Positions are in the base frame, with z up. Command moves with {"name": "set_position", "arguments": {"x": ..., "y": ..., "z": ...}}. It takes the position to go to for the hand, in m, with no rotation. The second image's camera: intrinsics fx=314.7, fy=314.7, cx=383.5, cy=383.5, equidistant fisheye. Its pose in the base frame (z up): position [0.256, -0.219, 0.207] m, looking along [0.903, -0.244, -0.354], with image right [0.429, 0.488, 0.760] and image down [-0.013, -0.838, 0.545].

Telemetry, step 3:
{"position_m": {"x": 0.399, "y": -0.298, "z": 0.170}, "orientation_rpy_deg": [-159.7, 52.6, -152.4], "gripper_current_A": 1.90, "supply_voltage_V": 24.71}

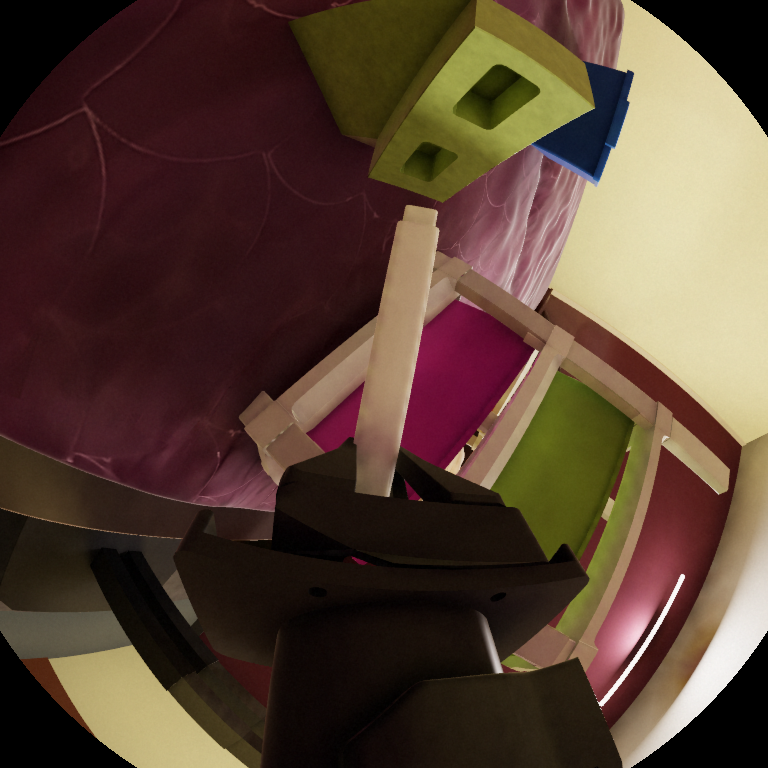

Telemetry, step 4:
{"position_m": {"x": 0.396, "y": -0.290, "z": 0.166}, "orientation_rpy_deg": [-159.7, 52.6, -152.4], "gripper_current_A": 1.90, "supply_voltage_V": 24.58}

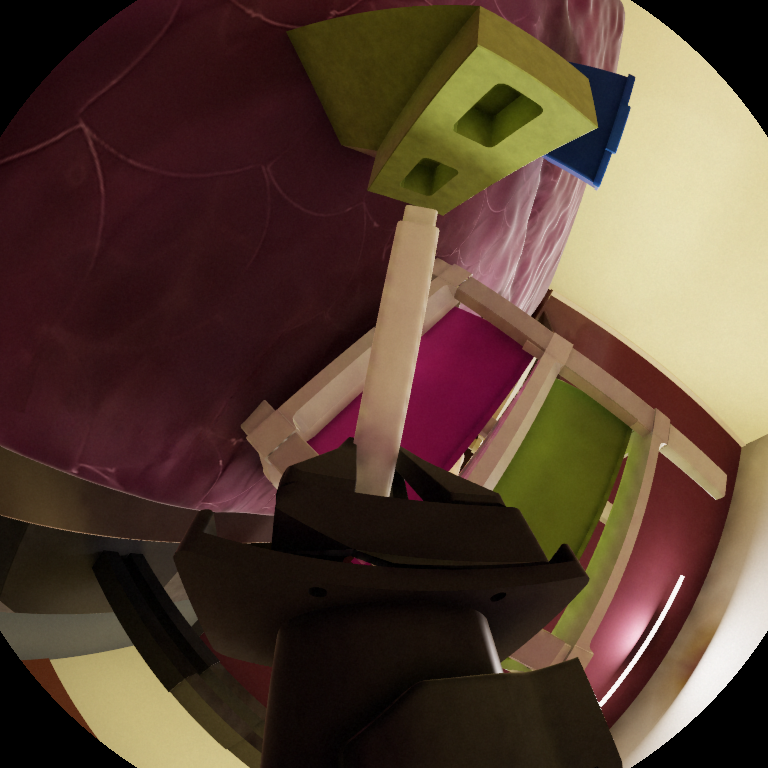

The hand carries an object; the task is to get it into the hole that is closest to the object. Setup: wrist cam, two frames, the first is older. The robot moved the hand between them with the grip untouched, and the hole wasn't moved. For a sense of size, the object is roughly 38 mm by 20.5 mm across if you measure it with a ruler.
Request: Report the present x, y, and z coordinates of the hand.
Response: {"x": 0.396, "y": -0.290, "z": 0.166}
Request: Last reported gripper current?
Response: 1.90 A
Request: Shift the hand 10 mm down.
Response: {"name": "set_position", "arguments": {"x": 0.396, "y": -0.290, "z": 0.156}}
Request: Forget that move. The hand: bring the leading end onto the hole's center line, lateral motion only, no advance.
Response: {"name": "set_position", "arguments": {"x": 0.399, "y": -0.291, "z": 0.164}}
